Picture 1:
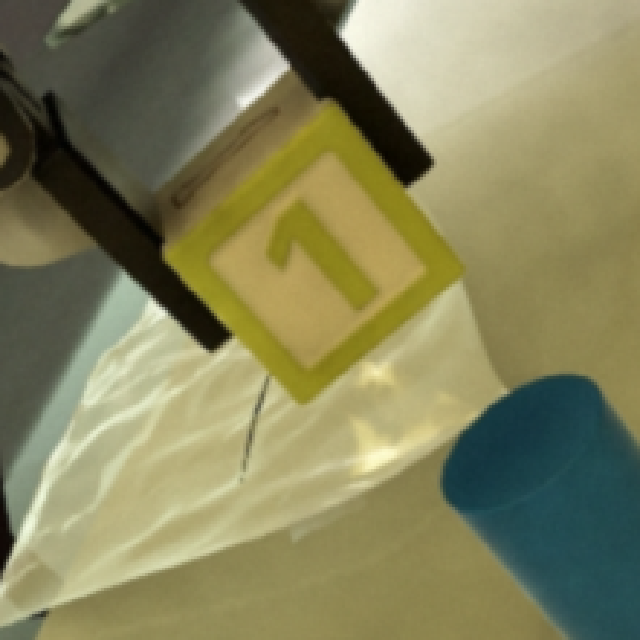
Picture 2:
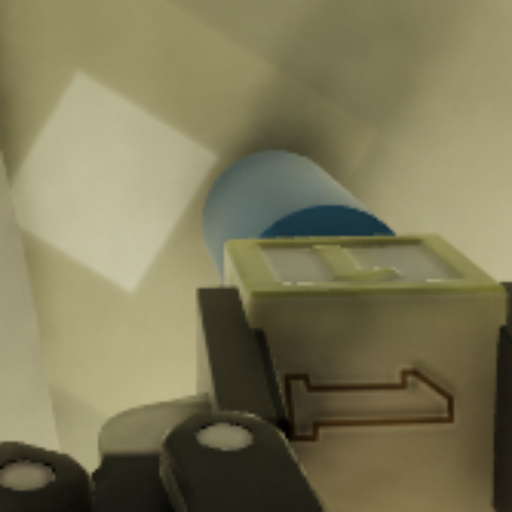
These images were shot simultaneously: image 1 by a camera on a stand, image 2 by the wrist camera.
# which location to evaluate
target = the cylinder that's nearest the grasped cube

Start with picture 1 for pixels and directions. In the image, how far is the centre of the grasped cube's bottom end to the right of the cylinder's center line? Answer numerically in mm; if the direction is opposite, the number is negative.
-5.3
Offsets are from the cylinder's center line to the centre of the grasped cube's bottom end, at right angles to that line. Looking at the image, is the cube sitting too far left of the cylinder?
Yes
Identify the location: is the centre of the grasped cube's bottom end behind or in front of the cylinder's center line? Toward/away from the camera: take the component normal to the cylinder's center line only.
Behind
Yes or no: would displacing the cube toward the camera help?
Yes
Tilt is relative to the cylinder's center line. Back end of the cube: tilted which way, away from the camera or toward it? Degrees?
Away from the camera, 2°
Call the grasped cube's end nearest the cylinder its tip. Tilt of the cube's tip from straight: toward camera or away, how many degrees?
Toward, 2°
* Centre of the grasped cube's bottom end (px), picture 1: (362, 307)
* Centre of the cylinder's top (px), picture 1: (517, 440)
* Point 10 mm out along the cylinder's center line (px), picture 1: (482, 397)
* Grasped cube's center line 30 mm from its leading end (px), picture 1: (232, 154)
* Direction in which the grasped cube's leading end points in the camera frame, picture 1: [0.67, 0.60, 0.44]
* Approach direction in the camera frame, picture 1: [0.65, 0.60, 0.46]
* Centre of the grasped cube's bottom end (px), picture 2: (333, 344)
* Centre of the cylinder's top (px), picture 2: (326, 293)
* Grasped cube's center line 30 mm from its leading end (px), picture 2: (379, 413)
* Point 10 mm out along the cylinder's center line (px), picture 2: (338, 310)
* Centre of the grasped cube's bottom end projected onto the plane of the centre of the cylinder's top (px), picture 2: (293, 284)
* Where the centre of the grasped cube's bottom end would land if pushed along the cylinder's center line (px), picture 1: (485, 456)
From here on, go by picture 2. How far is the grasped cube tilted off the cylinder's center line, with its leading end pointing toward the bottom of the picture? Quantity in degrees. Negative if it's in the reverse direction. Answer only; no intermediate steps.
2
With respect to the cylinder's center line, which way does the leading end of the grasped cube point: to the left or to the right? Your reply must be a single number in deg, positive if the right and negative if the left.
1
